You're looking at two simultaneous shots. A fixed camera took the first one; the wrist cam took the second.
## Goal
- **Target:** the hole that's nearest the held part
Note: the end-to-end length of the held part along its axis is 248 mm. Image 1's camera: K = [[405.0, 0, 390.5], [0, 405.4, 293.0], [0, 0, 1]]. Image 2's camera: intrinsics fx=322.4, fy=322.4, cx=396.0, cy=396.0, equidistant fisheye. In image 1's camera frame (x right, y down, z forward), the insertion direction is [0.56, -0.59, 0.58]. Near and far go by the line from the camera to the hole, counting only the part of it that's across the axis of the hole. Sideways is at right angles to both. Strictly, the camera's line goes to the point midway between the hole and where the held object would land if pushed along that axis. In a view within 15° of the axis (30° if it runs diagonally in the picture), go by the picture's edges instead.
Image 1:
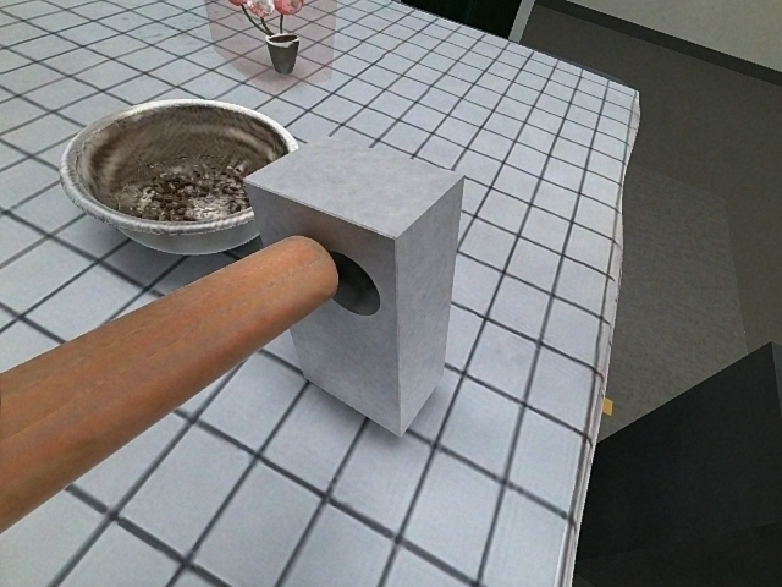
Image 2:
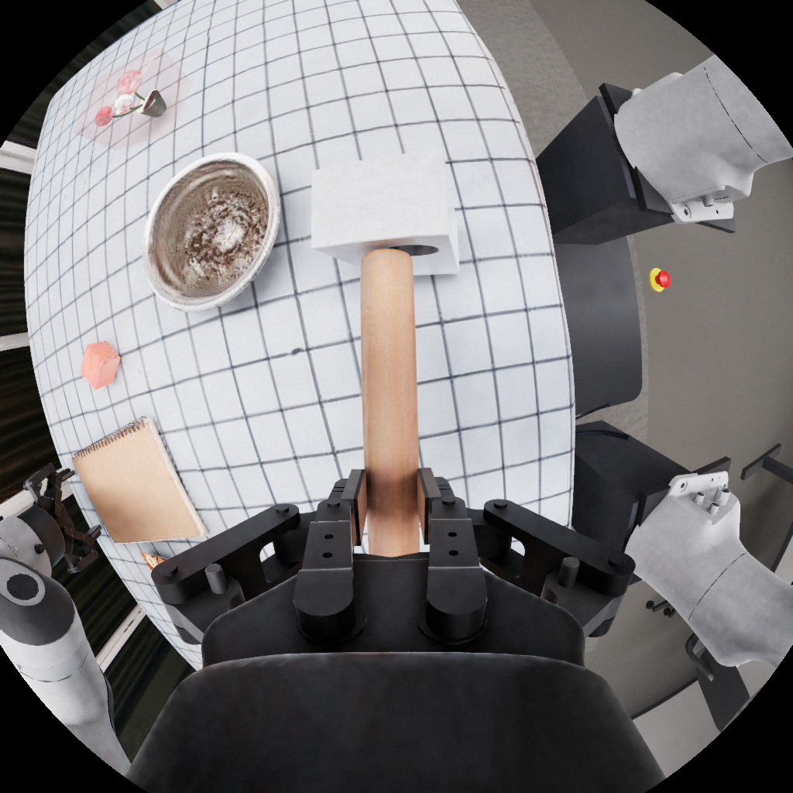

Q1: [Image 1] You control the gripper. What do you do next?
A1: Swing the held part's rear end 6 degrees toward the bottom of the picture and 11 degrees away from the viewer, pivoting on its leading end. Shift the held part 12.6 mm toward the bottom of the picture and 4.0 mm toward the viewer. Then guide it straight in.
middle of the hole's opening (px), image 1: [345, 284]
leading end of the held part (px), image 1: [312, 266]
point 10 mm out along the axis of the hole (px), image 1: [327, 301]
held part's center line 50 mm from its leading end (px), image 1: [189, 338]
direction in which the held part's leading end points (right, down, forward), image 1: [0.52, -0.44, 0.74]
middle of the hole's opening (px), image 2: [410, 250]
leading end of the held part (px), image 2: [386, 256]
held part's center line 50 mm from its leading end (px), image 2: [388, 349]
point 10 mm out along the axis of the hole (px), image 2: [411, 268]
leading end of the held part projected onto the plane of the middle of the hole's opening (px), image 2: [385, 250]
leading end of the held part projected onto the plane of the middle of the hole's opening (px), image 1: [317, 261]
